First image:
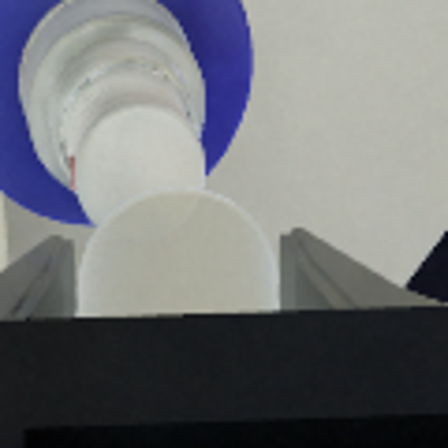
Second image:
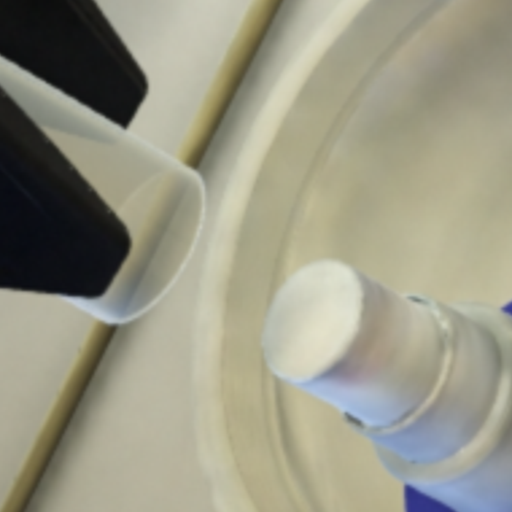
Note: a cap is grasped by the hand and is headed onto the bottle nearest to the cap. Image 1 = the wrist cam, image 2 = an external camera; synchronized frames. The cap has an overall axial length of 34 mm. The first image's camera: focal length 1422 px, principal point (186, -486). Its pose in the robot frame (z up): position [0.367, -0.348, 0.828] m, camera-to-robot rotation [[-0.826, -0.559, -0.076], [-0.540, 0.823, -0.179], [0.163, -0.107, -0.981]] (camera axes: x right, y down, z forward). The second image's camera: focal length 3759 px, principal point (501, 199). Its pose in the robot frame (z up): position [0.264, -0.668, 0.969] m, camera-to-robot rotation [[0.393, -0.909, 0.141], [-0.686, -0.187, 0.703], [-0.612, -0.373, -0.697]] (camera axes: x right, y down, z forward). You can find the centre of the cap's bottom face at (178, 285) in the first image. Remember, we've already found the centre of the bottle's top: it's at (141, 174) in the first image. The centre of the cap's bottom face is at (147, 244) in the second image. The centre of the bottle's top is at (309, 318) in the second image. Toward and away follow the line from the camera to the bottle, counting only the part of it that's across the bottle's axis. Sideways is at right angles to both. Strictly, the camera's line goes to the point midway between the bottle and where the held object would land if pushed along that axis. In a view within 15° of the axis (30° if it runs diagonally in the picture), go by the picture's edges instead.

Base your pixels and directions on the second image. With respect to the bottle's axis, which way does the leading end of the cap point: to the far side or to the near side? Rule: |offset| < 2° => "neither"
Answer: near side
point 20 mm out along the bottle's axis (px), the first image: (164, 234)
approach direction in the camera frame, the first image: [-0.16, 0.11, 0.98]
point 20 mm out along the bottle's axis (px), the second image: (207, 263)
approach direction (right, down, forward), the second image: [0.61, 0.37, 0.70]
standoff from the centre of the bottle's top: 28.9 mm
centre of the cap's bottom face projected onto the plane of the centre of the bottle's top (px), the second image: (296, 325)
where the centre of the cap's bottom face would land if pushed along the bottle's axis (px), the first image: (143, 191)
